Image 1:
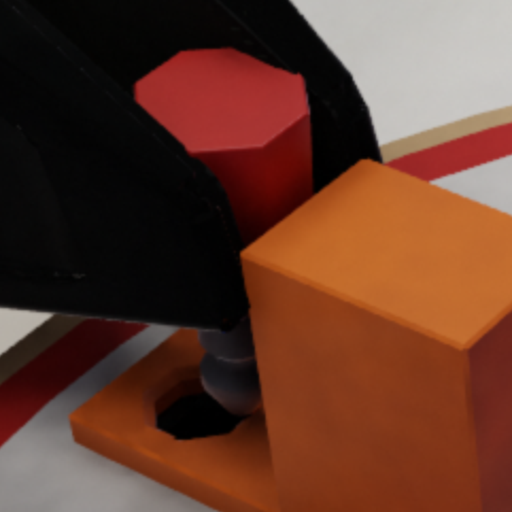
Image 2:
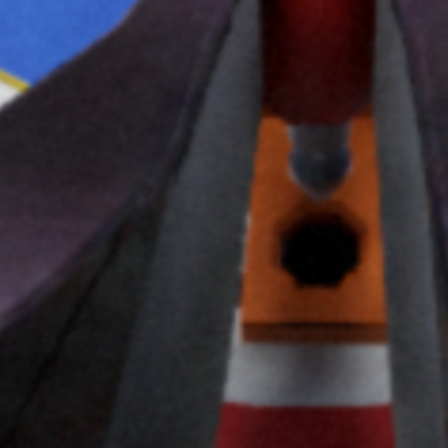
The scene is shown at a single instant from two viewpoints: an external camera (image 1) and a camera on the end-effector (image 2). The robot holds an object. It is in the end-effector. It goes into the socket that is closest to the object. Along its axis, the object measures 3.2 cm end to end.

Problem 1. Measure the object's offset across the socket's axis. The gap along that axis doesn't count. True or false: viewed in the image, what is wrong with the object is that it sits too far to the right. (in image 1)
True

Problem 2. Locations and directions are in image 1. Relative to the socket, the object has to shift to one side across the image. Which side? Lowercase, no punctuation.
left

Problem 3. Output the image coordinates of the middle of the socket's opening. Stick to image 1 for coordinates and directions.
(202, 400)

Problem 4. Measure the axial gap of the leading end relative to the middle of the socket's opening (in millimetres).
1.4 mm

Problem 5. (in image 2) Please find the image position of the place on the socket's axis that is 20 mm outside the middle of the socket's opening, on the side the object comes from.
(313, 106)

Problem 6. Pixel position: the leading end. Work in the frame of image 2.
(321, 192)

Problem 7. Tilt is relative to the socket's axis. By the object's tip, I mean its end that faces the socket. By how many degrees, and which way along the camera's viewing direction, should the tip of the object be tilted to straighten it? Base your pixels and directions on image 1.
4° toward the camera

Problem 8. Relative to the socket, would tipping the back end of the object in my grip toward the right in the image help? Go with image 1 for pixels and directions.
No

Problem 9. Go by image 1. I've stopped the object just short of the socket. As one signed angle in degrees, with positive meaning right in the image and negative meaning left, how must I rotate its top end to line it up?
-4°

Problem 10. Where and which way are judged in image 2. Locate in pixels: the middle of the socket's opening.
(318, 244)

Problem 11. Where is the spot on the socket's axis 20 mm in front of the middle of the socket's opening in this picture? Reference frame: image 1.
(166, 203)

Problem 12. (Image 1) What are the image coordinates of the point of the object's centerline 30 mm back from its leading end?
(222, 112)

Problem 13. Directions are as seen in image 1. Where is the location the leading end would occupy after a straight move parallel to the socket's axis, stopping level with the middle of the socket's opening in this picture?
(244, 420)

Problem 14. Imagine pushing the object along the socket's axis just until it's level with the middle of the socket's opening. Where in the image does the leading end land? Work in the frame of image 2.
(321, 201)

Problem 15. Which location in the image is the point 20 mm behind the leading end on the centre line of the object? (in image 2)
(317, 36)

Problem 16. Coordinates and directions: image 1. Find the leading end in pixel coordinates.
(242, 406)

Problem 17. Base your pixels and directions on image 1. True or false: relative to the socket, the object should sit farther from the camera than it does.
True

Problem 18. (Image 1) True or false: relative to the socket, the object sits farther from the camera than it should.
False
